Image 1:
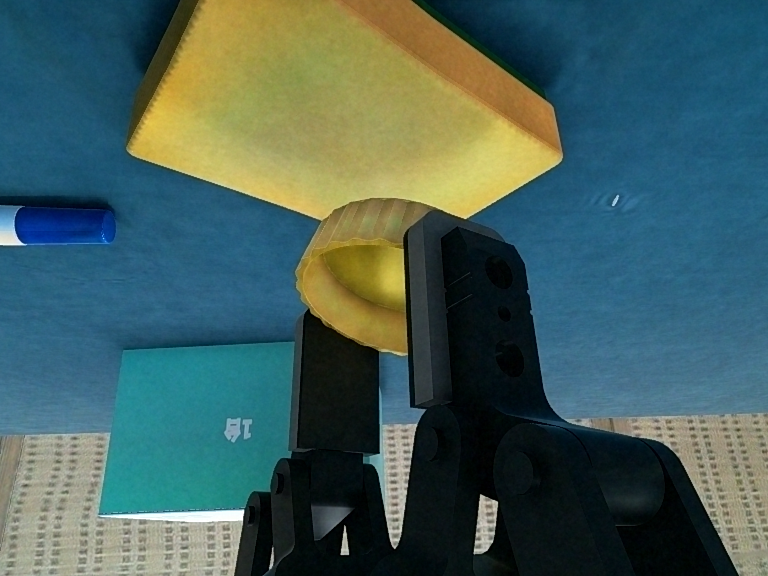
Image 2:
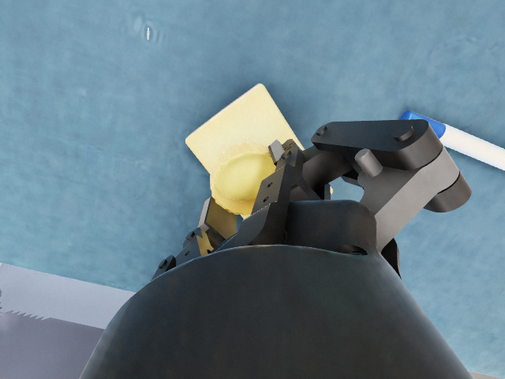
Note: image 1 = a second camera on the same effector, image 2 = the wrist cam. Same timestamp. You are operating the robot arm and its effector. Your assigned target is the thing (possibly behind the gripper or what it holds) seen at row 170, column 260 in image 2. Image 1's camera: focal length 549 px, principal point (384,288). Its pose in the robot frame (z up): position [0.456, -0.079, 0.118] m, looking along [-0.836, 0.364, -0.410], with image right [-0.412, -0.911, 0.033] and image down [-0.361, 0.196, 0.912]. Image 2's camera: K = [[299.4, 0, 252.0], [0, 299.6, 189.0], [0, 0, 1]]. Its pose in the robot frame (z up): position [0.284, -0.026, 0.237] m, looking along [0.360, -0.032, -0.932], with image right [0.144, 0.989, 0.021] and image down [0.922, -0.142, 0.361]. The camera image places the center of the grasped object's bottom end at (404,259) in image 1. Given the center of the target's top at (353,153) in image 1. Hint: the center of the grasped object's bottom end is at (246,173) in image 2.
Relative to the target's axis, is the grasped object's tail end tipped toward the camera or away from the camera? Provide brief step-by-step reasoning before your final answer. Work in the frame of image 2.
If it were straight, the grasped object would be seen about 18° from end-on
It's seen about 35° from end-on
Its tail end leans 35 - 18 = 17° away from the camera, so its leading end points toward the camera
Answer: Away
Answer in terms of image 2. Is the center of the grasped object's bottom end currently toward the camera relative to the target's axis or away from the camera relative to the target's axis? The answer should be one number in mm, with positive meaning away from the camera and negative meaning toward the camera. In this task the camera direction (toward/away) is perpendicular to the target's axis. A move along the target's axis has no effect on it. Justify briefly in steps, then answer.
Image 2: leading end at (246,173), target at (260,170)
Image 1: leading end at (404,259), target at (353,153)
Let g be the gap along the axis, d the offset away from image 2's camera, and s the offset to the right in image 2
s ≈ -10.0 mm
In image 2 it looks 0.7 mm out along the axis: 0.3 g + 0.95 d + 0.07 s = 0.7
In image 1 it looks 25.7 mm out along the axis: 0.79 g - 0.57 d + 0.24 s = 25.7
Solving: g = 29.8 mm, d = -7.9 mm
Answer: -7.9
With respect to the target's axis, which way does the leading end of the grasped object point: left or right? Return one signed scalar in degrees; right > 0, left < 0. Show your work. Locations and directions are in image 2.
Leading end at (246,173)
10 mm back along its center line: (249,182)
If it were straight, that would be at (246,178)
The difference has a component of 2.9 px right
At about 1.65 px/mm, that's 2.9 / 1.65 = 1.8 mm
Its tail end leans asin(1.8 / 10) = 10° that way, so its leading end points left
Answer: -10
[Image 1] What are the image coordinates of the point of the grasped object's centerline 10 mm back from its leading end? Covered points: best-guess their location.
(395,291)
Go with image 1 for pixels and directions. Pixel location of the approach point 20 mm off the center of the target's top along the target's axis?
(353,218)
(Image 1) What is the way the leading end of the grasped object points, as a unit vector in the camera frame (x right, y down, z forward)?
[0.23, -0.79, 0.56]
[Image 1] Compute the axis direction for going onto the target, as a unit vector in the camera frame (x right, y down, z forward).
[-0.03, -0.91, 0.41]
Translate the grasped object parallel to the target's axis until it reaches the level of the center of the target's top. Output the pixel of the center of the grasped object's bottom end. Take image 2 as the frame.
(245,160)
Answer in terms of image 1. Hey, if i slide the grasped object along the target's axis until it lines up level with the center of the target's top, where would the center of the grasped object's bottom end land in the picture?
(399,161)
